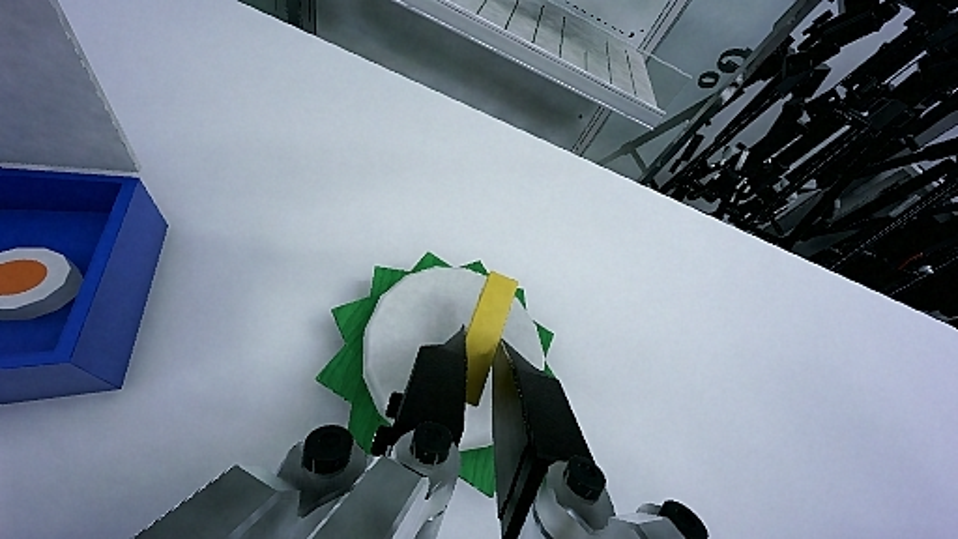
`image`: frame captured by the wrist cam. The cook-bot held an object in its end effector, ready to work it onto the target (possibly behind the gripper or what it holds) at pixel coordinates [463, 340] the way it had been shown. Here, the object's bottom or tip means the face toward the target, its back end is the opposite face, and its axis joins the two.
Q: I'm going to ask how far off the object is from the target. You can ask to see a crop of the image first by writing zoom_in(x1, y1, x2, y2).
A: zoom_in(280, 129, 690, 539)
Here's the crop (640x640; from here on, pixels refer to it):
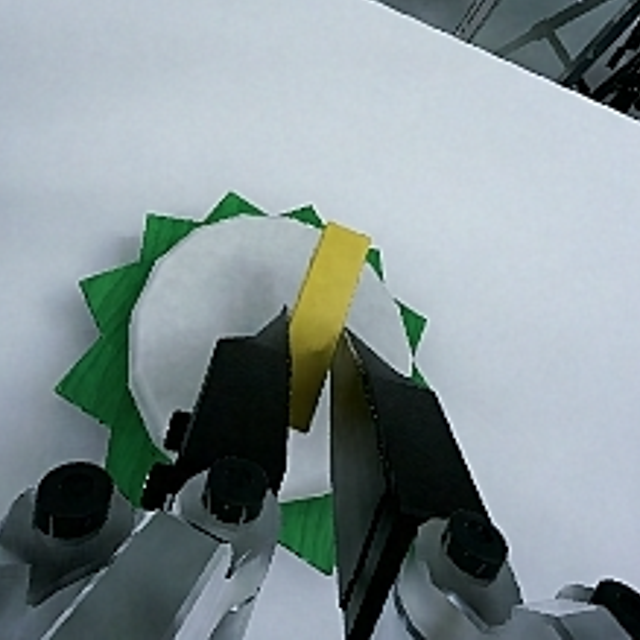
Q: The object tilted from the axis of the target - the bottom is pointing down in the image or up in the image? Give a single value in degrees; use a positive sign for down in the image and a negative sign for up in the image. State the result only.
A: -11
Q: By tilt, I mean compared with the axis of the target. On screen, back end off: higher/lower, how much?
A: Lower, 11°
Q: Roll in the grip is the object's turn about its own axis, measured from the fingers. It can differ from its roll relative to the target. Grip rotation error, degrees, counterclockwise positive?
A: -8°
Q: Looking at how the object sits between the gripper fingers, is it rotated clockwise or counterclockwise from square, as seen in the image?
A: Clockwise
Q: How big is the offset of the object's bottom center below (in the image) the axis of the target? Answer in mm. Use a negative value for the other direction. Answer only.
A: 6.6
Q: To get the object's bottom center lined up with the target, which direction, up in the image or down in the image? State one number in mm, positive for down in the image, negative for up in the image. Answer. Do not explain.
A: -6.6
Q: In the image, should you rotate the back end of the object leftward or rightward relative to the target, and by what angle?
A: Rightward, 9°
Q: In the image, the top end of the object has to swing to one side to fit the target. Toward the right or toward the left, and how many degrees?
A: Toward the right, 9°
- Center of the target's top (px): (285, 330)
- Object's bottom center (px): (310, 327)
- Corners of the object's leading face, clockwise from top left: (319, 235), (361, 252), (299, 436), (250, 416)
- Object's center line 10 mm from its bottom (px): (319, 317)
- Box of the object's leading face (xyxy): [250, 235, 361, 436]
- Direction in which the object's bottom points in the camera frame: [-0.18, 0.40, 0.90]
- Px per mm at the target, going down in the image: 3.6
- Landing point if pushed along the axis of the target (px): (285, 355)
